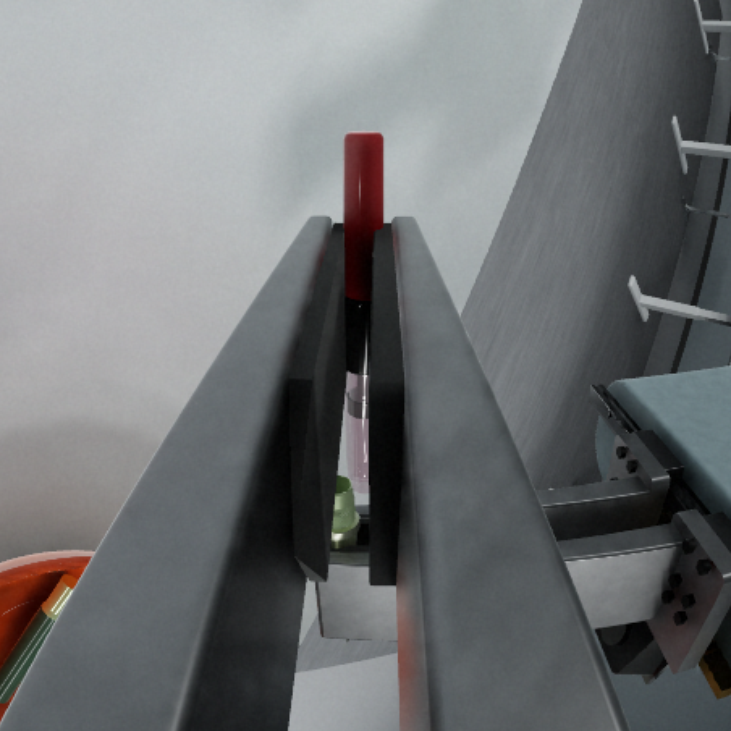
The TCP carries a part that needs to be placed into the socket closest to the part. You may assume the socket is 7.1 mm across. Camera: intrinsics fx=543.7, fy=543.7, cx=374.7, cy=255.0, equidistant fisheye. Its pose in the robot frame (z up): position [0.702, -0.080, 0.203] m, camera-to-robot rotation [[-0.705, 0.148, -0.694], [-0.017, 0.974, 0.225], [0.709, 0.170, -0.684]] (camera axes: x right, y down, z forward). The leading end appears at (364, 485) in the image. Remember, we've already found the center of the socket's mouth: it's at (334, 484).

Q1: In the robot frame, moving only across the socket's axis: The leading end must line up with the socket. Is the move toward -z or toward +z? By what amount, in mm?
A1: 10.4 mm -z
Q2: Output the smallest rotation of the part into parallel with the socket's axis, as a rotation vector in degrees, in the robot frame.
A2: [4, 0, -4]
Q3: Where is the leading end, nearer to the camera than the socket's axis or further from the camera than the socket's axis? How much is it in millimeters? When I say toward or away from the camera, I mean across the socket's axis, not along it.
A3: 8.2 mm nearer
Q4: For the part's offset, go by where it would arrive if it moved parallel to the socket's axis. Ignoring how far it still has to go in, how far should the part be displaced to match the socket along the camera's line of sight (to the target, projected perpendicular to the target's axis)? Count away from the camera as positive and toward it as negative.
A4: +8.2 mm
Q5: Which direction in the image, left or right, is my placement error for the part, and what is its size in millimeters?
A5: Right, 6.5 mm
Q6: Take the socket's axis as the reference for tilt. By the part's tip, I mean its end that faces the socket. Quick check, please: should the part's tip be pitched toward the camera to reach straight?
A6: Yes
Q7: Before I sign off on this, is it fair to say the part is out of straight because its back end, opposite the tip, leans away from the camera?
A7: No
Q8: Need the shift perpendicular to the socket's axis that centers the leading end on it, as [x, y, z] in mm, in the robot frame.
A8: [-0.7, 0.1, -10.4]
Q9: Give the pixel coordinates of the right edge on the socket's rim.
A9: (350, 484)
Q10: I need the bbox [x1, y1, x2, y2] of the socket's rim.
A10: [319, 475, 350, 493]
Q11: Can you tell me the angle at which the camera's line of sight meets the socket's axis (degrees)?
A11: 53
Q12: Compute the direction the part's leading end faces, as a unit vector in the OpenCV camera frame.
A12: [0.00, 0.95, 0.31]
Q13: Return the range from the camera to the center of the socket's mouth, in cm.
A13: 12.7 cm
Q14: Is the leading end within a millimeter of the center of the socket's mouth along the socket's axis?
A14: no
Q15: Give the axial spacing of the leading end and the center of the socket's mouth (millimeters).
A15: 5.8
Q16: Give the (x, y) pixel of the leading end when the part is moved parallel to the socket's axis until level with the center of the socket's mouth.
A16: (364, 506)
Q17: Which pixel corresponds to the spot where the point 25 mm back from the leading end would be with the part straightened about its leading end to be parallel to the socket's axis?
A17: (364, 380)
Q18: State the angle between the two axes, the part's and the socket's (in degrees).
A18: 5
